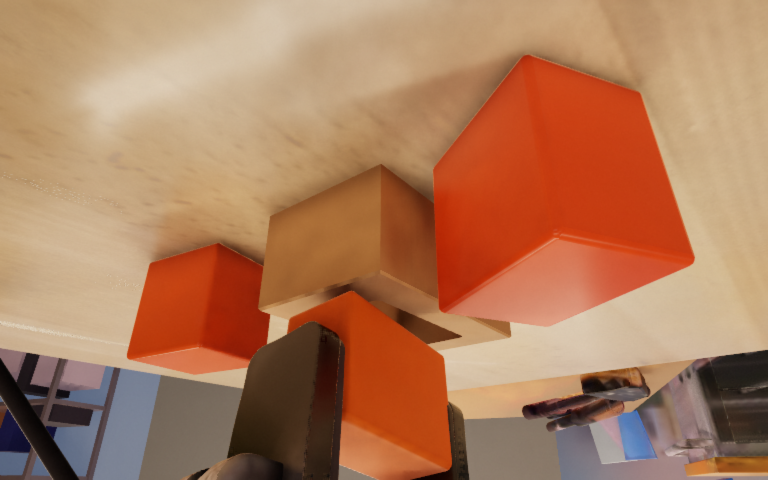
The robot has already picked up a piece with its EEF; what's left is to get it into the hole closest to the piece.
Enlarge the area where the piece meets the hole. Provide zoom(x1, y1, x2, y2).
zoom(190, 110, 560, 480)
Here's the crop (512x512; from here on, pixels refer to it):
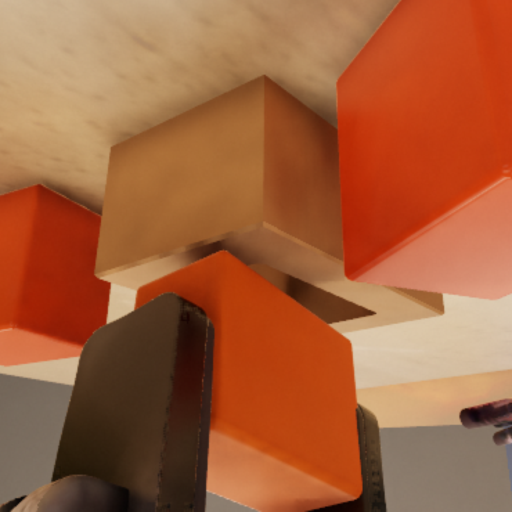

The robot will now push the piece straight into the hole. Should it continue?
Not yet. Swing the piece's tail end 15° farther from the camera, pivoting on its leading end. Move the piece 5 mm right and 18 mm farther from the camera. Then push it straight in.
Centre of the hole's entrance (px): (278, 301)
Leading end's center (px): (251, 314)
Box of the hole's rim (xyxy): [163, 261, 380, 331]
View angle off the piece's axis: 59°
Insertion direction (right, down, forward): [0.00, -0.89, 0.46]
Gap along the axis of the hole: 8 mm
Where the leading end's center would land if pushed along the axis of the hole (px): (251, 272)
